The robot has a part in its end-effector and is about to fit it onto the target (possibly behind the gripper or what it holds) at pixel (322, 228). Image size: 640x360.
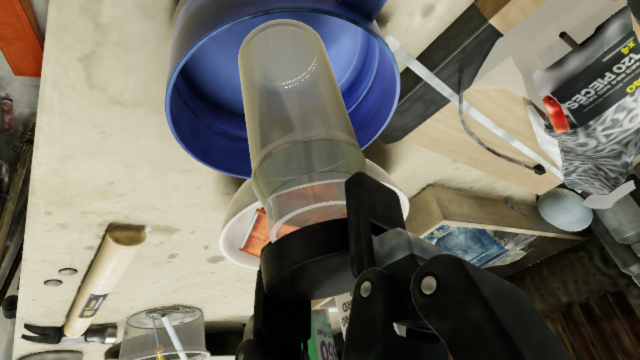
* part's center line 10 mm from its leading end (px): (333, 275)
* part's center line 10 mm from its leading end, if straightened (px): (333, 274)

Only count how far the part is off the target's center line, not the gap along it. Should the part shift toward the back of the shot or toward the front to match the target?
Toward the front
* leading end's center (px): (327, 249)
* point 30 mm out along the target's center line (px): (340, 307)
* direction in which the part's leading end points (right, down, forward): [-0.21, -0.82, 0.52]
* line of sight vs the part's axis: 69°

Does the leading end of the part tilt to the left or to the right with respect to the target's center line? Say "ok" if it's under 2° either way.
ok

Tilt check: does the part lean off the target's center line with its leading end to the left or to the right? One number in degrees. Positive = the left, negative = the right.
0

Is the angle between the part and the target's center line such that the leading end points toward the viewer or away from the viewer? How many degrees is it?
1° toward
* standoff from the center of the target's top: 7.9 mm
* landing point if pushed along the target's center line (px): (322, 230)
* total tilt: 1°
